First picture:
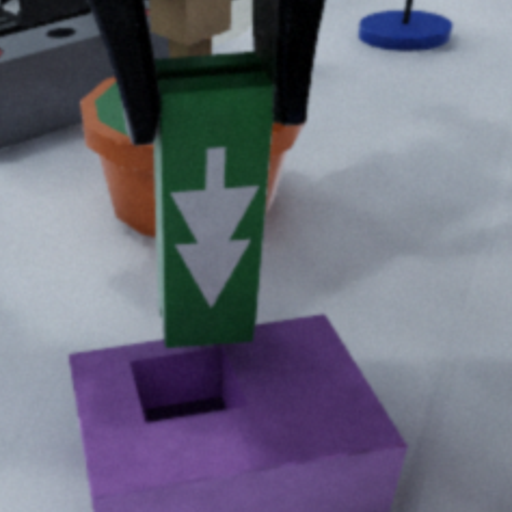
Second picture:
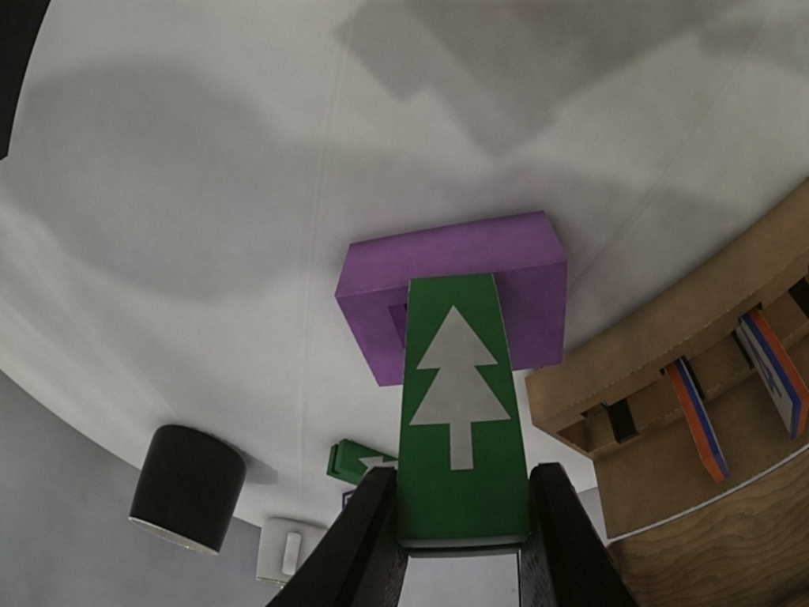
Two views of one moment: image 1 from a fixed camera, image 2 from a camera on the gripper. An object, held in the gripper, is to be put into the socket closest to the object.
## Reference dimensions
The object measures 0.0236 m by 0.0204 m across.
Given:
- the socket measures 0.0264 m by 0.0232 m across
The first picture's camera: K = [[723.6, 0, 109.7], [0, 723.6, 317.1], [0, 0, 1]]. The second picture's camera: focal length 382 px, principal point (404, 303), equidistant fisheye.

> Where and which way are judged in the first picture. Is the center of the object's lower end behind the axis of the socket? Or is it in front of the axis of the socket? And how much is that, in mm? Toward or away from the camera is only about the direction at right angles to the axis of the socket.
Behind, 17.1 mm
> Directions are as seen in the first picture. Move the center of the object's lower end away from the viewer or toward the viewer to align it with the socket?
Toward
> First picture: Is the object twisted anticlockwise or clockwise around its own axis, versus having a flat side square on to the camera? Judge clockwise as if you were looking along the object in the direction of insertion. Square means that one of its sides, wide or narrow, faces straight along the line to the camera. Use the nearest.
Anticlockwise
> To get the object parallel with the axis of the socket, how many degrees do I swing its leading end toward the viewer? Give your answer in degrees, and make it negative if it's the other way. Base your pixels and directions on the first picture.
0
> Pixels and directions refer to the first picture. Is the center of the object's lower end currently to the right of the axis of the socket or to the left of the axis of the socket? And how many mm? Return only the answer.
Right, 4.7 mm
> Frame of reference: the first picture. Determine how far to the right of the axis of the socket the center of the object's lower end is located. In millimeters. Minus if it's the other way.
4.7
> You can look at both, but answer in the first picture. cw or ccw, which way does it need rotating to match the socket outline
ccw
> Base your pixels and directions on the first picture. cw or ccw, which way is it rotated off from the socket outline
cw
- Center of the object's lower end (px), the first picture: (204, 322)
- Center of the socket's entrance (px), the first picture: (186, 382)
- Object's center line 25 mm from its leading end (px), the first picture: (206, 246)
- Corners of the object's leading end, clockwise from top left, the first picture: (158, 303), (240, 296), (254, 343), (165, 350)
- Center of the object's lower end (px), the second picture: (452, 300)
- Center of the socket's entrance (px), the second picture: (434, 325)
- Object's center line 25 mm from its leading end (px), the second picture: (457, 367)
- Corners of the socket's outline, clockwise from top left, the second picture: (387, 306), (468, 294), (476, 343), (404, 352)
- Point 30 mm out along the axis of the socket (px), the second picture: (433, 399)
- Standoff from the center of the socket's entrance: 6.5 mm
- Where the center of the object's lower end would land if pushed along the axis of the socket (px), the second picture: (452, 287)
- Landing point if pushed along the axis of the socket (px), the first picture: (204, 340)
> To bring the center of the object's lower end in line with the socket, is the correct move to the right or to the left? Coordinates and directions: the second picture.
Left
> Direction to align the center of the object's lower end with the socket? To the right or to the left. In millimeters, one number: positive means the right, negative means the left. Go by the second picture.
-6.1
